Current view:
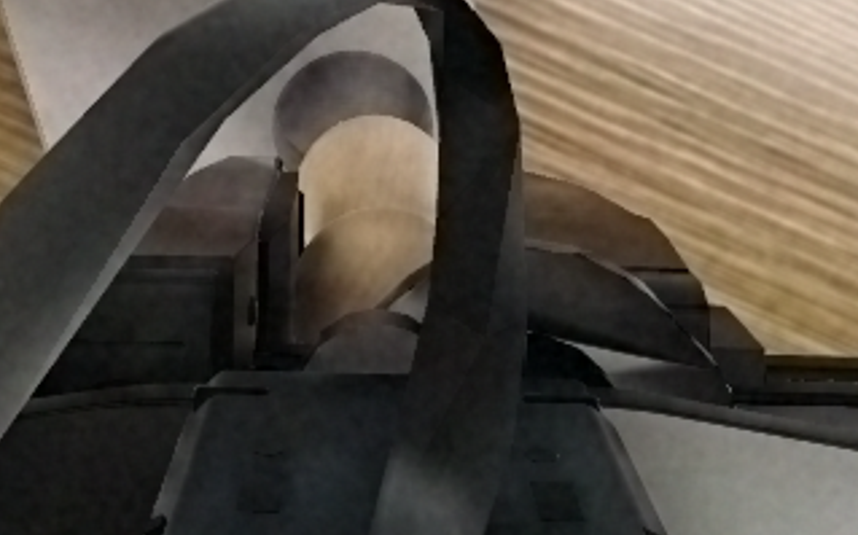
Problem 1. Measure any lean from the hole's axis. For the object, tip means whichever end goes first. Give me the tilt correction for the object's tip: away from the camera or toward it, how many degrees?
Toward the camera, 16°
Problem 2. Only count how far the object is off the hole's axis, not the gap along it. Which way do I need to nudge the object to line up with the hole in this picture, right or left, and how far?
Left, 2.5 mm
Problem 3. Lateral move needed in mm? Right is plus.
-2.5 mm
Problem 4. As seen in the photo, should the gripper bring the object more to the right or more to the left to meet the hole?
It should bring it more to the left.
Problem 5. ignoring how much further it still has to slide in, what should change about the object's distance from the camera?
make it closer
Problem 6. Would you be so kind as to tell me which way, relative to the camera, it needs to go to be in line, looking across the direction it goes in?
Toward the camera
